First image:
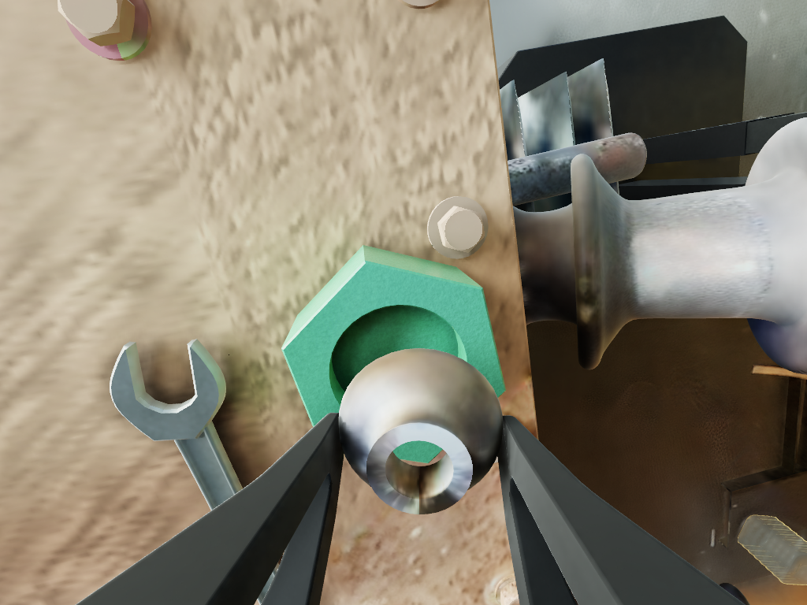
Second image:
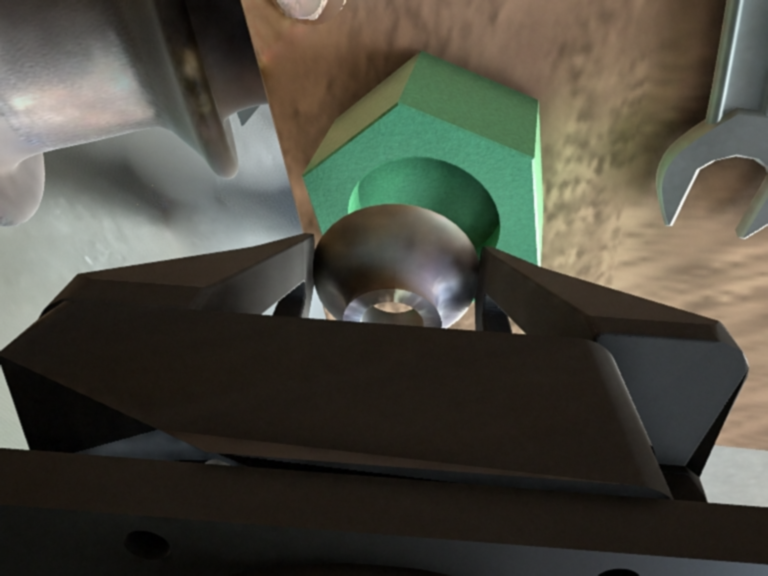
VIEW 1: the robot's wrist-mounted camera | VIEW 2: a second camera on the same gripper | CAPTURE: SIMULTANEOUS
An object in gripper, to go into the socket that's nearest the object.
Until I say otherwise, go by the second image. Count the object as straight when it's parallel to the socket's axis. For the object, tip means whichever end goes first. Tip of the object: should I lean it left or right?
Right.
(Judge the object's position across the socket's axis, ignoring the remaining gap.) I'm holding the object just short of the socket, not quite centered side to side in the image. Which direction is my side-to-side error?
Leftward.
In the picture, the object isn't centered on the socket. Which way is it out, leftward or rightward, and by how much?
Leftward, 4 mm
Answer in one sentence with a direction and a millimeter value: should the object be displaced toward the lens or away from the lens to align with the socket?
It should be displaced 3 mm away from the lens.
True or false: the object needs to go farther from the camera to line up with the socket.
True
